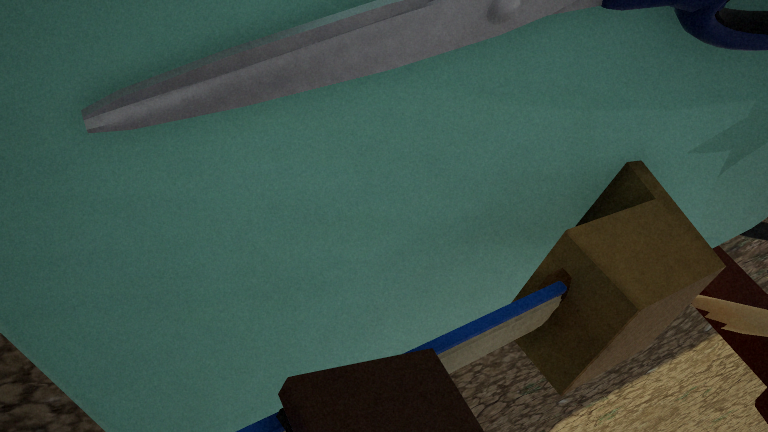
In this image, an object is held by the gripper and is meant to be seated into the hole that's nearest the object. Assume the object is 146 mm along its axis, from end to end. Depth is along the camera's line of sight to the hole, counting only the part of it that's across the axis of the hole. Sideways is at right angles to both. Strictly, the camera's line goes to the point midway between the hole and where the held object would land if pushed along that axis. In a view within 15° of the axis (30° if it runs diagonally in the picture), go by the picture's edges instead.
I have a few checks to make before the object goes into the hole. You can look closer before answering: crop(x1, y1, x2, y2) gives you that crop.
crop(420, 200, 620, 400)
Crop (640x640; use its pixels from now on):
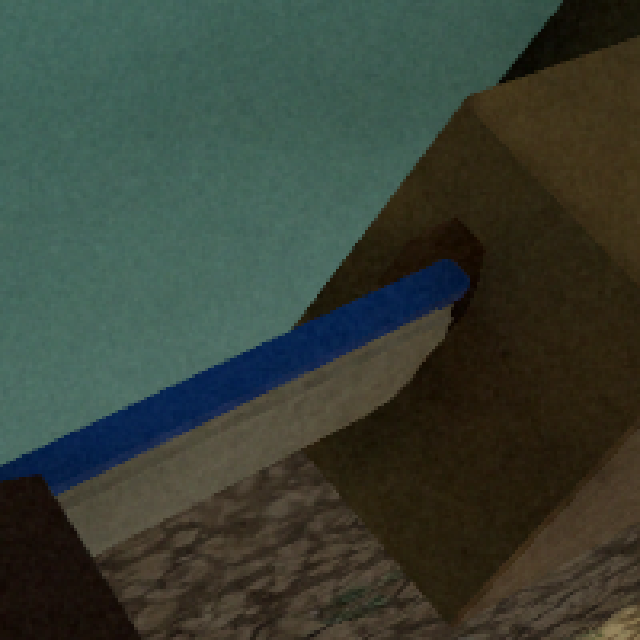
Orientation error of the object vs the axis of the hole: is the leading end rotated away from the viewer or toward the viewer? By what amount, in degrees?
away, 1 degree
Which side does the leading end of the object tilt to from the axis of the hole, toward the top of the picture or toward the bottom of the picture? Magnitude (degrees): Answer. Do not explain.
up, 1 degree
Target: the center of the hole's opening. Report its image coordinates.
[417, 300]
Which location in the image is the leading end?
[423, 325]
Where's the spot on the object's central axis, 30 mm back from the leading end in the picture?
[130, 469]
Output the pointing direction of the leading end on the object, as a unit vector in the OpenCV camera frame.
[0.72, -0.21, 0.66]
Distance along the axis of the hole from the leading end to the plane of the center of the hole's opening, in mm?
0.8 mm
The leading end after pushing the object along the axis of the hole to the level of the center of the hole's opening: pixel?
[430, 322]
